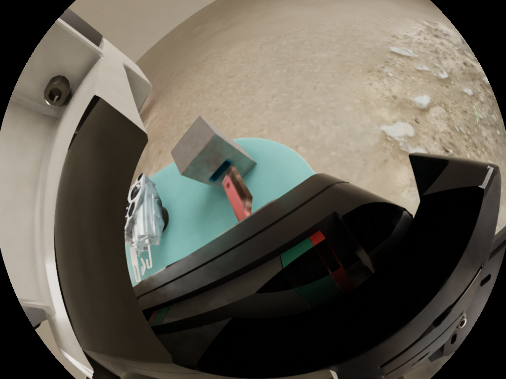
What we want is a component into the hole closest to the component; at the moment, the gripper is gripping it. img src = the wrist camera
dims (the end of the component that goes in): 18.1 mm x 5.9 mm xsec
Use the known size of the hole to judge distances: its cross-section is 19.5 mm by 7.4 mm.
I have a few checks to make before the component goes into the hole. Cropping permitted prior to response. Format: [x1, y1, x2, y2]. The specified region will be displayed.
[190, 130, 290, 230]
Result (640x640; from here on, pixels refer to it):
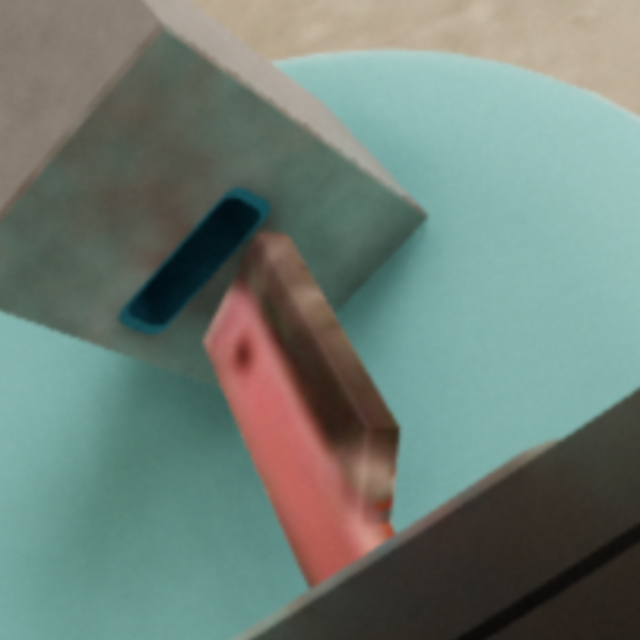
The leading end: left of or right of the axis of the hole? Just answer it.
right
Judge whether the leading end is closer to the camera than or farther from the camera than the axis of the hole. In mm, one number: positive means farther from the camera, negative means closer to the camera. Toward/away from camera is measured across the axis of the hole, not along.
5.4
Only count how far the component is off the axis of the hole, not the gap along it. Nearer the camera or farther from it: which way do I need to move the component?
Nearer the camera.
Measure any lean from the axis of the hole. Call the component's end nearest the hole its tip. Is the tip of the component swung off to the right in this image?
Yes.
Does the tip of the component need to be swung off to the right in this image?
No.
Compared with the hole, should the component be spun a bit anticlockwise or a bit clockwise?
clockwise
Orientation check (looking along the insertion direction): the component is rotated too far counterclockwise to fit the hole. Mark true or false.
True
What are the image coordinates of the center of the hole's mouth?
x=193, y=263
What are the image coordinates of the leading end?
x=242, y=285
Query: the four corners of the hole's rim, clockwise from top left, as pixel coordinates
x=229, y=193, x=265, y=214, x=161, y=328, x=122, y=313
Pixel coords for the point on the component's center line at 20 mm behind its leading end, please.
x=306, y=408
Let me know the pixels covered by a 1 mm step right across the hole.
8.4
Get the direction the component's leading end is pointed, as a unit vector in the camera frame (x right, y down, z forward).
[-0.43, -0.74, 0.52]
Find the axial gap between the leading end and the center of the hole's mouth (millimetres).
2.9
